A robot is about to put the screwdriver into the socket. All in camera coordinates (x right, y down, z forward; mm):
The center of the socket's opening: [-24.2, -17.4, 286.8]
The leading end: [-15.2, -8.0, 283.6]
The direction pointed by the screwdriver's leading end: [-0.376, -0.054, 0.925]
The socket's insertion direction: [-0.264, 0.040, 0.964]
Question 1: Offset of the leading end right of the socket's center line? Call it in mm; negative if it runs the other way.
8.0

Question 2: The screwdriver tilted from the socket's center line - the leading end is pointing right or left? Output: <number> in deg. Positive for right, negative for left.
-7

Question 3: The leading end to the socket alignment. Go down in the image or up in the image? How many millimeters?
9.5 mm up

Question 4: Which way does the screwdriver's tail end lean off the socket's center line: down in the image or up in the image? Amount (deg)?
5° down
